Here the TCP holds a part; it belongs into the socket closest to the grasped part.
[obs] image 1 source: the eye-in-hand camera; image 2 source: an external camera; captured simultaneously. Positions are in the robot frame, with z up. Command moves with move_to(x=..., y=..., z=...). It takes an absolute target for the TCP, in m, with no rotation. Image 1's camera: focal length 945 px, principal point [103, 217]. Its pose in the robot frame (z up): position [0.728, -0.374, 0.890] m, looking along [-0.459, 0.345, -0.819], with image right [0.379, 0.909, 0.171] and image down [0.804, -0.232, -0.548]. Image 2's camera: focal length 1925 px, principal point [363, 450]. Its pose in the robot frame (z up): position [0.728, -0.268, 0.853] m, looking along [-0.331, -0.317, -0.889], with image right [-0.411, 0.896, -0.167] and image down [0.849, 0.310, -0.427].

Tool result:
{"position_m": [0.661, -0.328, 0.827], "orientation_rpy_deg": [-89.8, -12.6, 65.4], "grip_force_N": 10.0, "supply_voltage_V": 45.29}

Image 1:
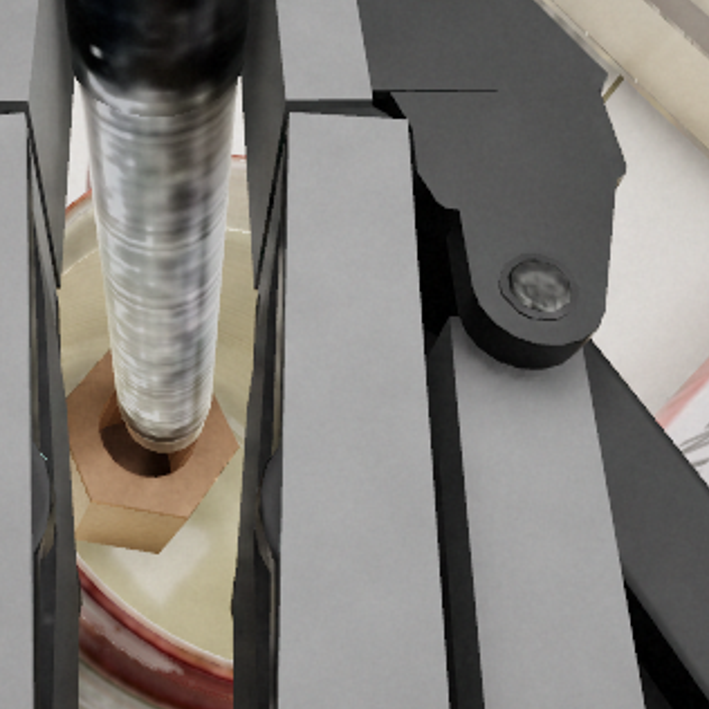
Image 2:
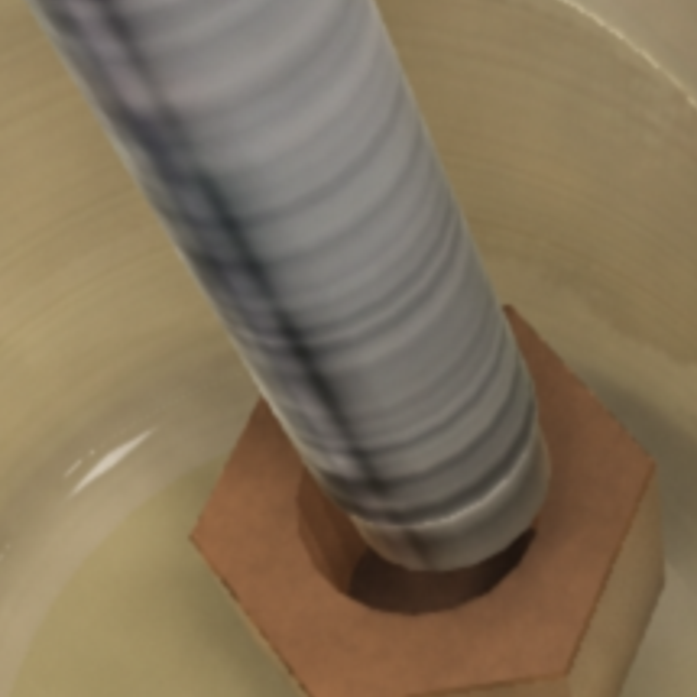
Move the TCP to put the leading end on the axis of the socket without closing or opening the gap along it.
move_to(x=0.662, y=-0.331, z=0.827)
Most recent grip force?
10.0 N
